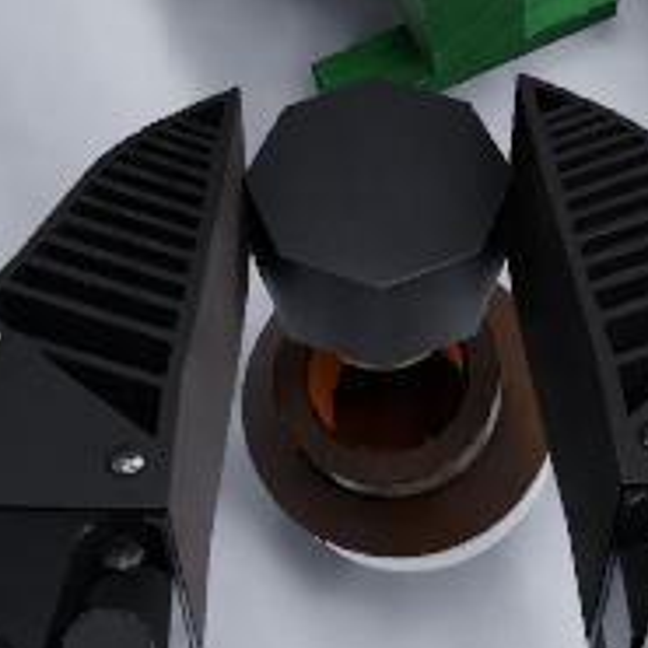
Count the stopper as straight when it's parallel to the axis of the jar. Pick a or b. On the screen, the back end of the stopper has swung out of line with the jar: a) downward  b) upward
b

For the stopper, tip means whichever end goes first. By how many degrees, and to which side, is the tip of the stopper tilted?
4° to the left

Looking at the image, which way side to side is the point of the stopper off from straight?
Left

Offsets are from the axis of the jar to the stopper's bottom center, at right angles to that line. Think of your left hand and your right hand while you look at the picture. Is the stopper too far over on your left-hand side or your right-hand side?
It's too far over on the right-hand side.

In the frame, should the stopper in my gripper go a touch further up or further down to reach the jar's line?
down

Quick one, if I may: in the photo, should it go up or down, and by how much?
Down, 4.0 mm

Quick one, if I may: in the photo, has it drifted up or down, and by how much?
Up, 4.0 mm
